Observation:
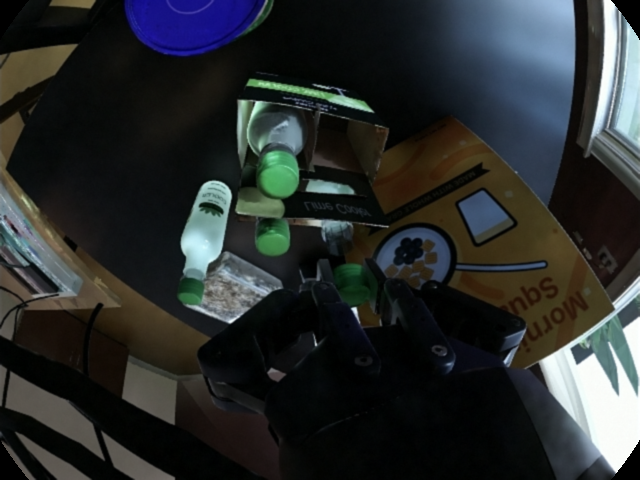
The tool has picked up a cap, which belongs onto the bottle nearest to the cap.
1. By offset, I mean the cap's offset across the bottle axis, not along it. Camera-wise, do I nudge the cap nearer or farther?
farther
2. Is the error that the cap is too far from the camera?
No
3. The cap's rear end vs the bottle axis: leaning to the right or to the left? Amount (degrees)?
Left, 1°
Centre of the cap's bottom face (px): x=347, y=275
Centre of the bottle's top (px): x=341, y=247
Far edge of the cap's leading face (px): x=349, y=287
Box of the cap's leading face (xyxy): [328, 262, 366, 287]
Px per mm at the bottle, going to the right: 1.3
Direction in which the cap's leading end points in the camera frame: [-0.08, -0.67, 0.74]
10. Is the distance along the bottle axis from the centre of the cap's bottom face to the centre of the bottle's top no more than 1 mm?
No
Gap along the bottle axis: 31 mm
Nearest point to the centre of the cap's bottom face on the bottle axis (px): x=348, y=281
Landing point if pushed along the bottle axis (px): x=339, y=241
